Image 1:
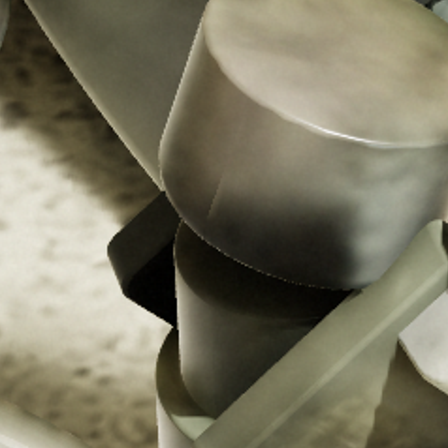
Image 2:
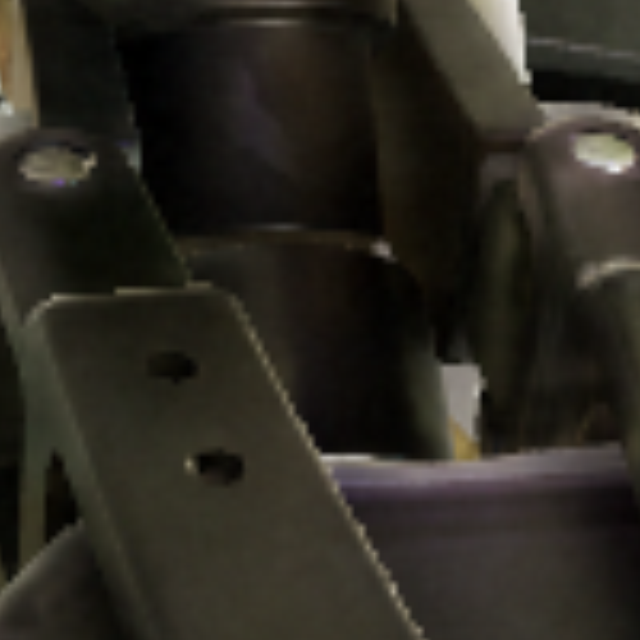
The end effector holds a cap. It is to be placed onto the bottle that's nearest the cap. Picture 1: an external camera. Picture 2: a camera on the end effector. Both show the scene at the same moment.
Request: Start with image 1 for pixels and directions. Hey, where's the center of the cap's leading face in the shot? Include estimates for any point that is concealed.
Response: [297, 202]
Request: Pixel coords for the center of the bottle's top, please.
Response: [293, 240]
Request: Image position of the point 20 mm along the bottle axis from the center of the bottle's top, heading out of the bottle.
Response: [288, 91]
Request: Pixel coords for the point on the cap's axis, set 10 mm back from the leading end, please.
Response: [324, 124]
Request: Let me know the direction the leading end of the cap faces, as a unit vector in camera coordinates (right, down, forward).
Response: [-0.29, 0.78, 0.55]
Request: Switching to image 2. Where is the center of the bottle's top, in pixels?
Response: [243, 254]
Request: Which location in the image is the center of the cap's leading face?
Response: [255, 318]
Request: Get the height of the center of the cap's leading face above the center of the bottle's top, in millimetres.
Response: 5.7
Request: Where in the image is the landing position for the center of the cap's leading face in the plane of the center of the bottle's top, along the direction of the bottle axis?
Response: [251, 253]
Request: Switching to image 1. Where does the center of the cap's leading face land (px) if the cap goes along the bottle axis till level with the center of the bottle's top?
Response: [298, 243]
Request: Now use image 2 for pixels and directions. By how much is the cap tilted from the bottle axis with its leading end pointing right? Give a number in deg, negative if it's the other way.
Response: -3
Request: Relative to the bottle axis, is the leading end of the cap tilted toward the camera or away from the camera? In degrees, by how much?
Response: 19° away
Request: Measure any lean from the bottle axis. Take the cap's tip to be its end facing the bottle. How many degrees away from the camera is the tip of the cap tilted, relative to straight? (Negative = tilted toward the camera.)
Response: 19°
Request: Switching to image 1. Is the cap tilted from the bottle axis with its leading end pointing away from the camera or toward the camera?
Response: Toward
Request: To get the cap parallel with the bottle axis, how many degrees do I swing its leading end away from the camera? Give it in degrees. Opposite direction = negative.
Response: 6
